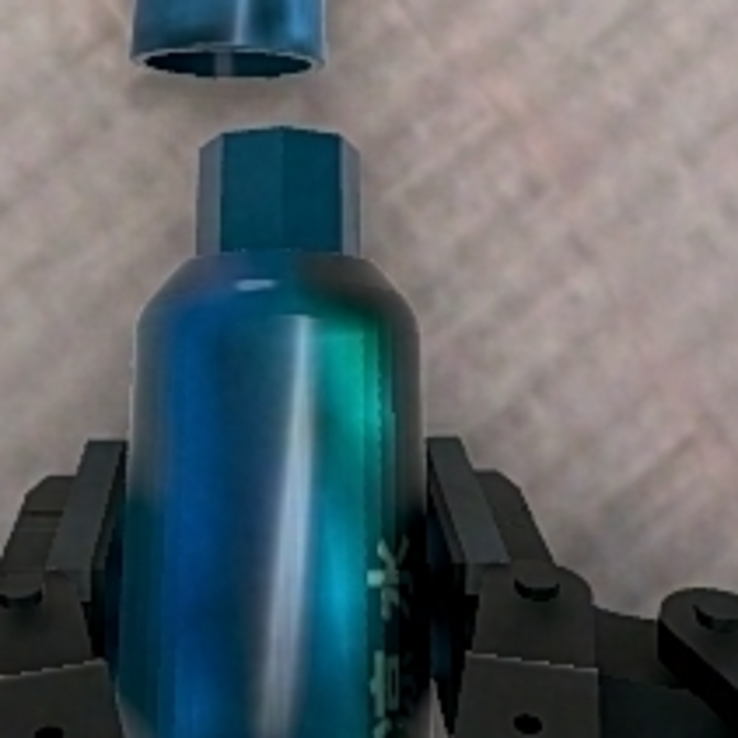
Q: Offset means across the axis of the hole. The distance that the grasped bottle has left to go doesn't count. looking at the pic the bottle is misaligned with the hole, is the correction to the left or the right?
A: to the left
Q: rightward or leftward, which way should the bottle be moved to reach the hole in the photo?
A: leftward
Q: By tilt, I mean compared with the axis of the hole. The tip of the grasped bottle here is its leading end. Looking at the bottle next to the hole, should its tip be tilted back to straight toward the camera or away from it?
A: Its tip should be tilted back toward the camera.
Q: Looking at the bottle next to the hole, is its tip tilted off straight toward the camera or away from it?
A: Its tip is tilted off away from the camera.
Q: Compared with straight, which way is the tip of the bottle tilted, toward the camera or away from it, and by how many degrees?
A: Away from the camera, 12°
